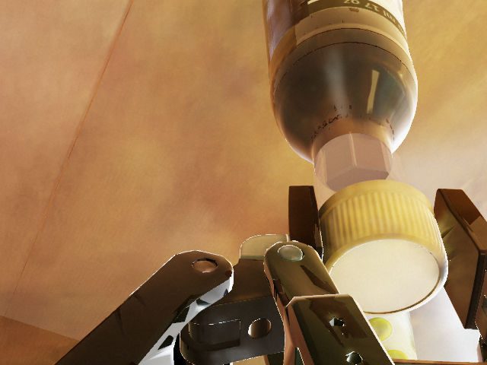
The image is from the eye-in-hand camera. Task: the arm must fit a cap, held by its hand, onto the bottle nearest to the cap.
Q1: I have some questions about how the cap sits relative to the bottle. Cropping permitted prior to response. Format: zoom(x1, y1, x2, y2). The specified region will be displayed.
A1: zoom(240, 90, 480, 330)
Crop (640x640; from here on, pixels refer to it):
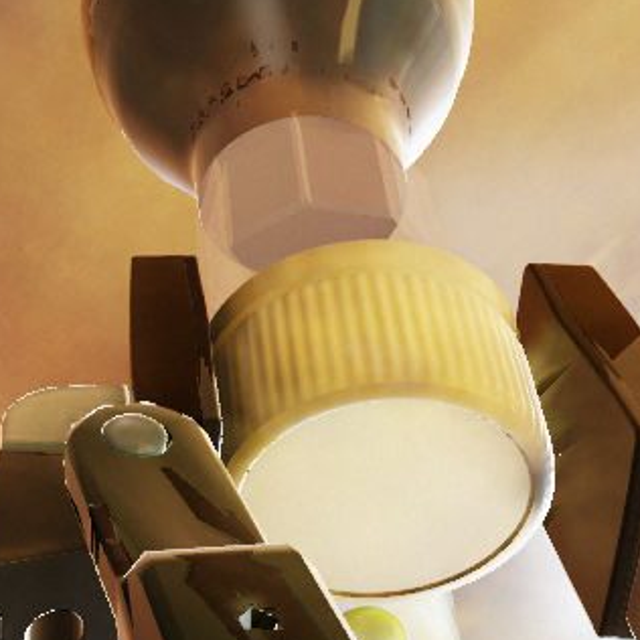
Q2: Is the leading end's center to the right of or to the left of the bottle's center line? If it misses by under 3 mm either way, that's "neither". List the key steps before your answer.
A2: Leading end at (355, 362), bottle at (321, 292)
Gap along the axis ≈ 15.4 mm
Pushed straight on, it lands at (339, 265)
Its miss has a component of 21.4 px right
Scale that way ≈ 9.02 px/mm
Offset = 21.4 / 9.02 = 2.4 mm
Answer: neither
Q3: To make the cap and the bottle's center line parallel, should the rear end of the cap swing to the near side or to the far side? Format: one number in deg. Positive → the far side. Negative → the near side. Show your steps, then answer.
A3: Leading end at (355, 362)
20 mm back along its center line: (383, 508)
If it were straight, that would be at (381, 510)
The difference has a component of 1.4 px to the near side
At about 6.85 px/mm, that's 1.4 / 6.85 = 0.2 mm
Its rear end leans asin(0.2 / 20) = 1° that way, so its leading end points to the far side
Answer: 1
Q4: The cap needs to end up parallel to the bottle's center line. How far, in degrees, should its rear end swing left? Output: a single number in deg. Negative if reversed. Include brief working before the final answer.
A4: Leading end at (355, 362)
20 mm back along its center line: (383, 508)
If it were straight, that would be at (381, 510)
The difference has a component of 2.9 px right
At about 10.8 px/mm, that's 2.9 / 10.8 = 0.3 mm
Its rear end leans asin(0.3 / 20) = 1° that way, so its leading end points left
Answer: 1
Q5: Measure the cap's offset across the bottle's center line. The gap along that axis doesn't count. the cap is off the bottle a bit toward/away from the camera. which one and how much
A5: toward, 3.6 mm
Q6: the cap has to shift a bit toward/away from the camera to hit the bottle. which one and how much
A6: away, 3.6 mm
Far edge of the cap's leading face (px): (372, 468)
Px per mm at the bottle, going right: 8.9
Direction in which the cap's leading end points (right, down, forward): [0.04, -0.64, 0.77]
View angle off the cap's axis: 45°
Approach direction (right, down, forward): [0.05, -0.65, 0.76]
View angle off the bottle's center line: 43°
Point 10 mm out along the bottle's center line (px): (331, 353)
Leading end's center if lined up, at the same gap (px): (336, 388)
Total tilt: 1°
